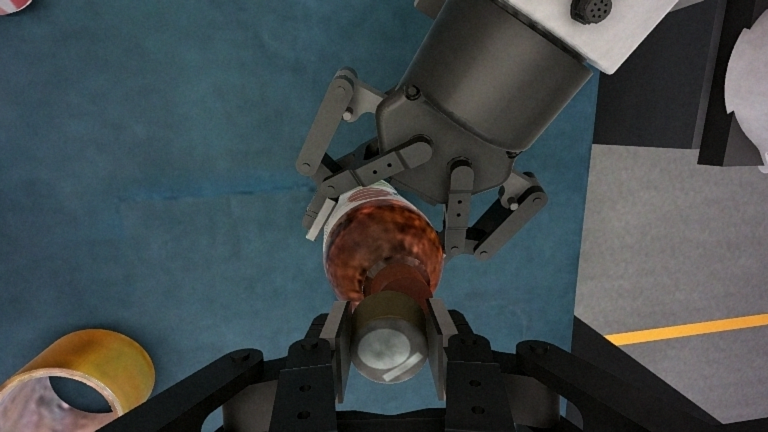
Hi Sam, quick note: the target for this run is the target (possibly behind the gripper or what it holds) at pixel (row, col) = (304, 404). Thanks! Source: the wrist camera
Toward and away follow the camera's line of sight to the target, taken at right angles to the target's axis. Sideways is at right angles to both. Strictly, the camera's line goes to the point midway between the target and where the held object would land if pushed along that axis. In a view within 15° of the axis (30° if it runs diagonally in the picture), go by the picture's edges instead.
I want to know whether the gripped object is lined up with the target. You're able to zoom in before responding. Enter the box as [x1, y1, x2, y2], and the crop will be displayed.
[300, 250, 460, 410]
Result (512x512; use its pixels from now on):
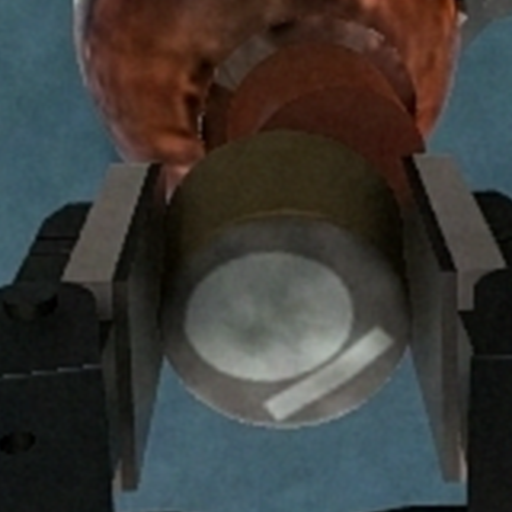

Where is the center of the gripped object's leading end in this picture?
(282, 236)

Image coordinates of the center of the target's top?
(335, 175)

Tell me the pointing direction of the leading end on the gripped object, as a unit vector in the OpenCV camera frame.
[-0.01, -0.31, 0.95]

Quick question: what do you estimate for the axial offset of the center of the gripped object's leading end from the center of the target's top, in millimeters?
4.2 mm

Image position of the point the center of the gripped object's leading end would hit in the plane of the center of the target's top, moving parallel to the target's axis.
(277, 220)

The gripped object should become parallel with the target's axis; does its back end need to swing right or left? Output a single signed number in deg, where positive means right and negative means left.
9.8

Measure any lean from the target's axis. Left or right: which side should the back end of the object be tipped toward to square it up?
Right

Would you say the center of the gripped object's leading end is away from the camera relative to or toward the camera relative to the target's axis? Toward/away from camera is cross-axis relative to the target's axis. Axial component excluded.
Away

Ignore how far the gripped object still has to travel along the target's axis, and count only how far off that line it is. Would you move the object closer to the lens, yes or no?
Yes

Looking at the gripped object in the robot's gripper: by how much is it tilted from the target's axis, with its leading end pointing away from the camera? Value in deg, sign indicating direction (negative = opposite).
-1.7

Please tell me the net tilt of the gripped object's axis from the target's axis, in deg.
9.9°
